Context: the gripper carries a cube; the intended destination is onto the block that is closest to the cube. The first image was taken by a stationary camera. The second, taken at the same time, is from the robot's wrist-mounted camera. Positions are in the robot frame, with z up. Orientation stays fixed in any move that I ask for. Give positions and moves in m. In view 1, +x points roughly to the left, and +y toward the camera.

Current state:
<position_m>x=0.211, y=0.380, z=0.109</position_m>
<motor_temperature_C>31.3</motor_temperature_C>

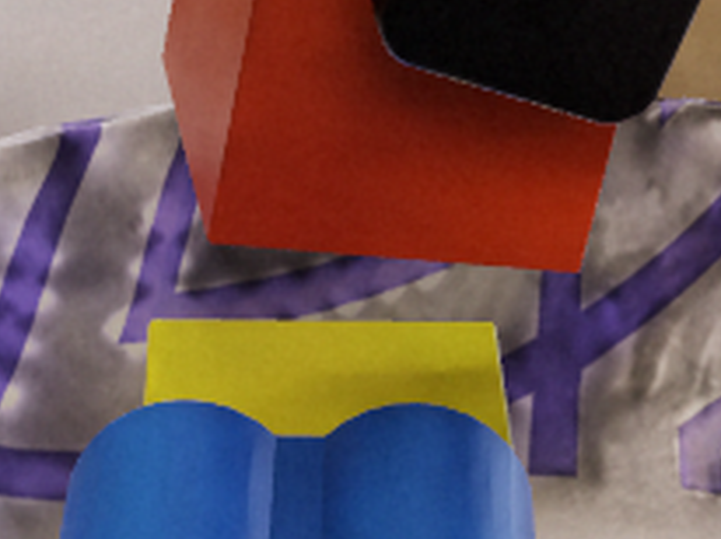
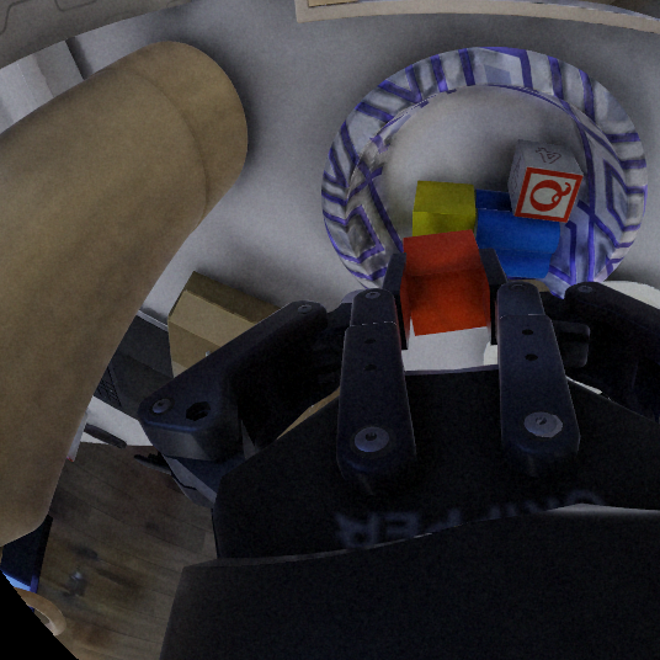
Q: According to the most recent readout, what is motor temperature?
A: 31.3 C

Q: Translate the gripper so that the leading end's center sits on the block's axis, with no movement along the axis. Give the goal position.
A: x=0.214, y=0.381, z=0.109

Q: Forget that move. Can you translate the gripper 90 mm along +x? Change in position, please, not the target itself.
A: x=0.090, y=0.000, z=0.000
